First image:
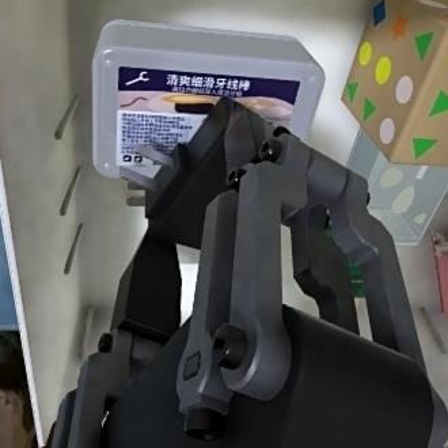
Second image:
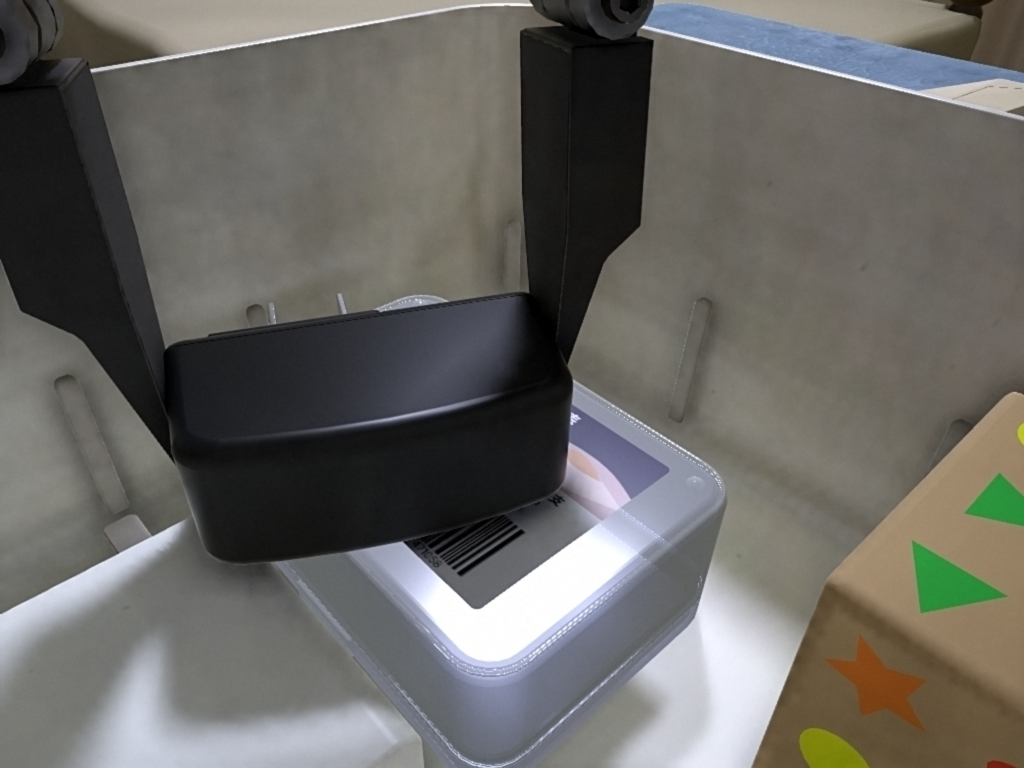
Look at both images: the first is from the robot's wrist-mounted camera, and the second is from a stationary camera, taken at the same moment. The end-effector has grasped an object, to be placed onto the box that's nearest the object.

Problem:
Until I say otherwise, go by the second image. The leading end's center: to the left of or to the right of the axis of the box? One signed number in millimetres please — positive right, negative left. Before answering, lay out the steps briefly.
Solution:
Leading end at (385, 477), box at (447, 429)
Gap along the axis ≈ 2.3 mm
Pushed straight on, it lands at (386, 487)
Its miss has a component of 64.3 px left
Scale that way ≈ 5.71 px/mm
Offset = 64.3 / 5.71 = 11.3 mm
So: -11.3
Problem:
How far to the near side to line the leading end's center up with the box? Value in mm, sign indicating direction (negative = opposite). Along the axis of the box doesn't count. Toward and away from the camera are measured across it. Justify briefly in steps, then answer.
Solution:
The second image: leading end at (385, 477), box at (447, 429)
The first image: leading end at (213, 163), box at (206, 125)
Let g be the gap along the axis, d the offset away from the second image's camera, and s the offset to the right in the second image
s ≈ -11.3 mm
In the second image it looks -7.6 mm out along the axis: 0.76 g + 0.65 d + 0.03 s = -7.6
In the first image it looks 16.5 mm out along the axis: 0.52 g - 0.67 d - 0.53 s = 16.5
Solving: g = 2.3 mm, d = -13.9 mm
So: -13.9
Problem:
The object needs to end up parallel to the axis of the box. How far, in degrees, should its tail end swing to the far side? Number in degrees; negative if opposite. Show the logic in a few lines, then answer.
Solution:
If it were straight, the object would be seen about 47° from end-on
It's seen about 46° from end-on
Its tail end leans 47 - 46 = 1° to the near side, so its leading end points to the far side
So: 1
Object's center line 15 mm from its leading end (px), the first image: (218, 185)
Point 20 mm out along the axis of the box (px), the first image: (212, 152)
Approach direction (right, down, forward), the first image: [-0.11, -0.55, 0.83]
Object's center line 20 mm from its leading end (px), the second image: (375, 382)
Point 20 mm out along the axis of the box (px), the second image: (443, 338)
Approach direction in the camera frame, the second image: [-0.02, 0.80, 0.60]
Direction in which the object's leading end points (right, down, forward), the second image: [-0.02, 0.79, 0.61]
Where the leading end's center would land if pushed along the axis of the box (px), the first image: (213, 160)
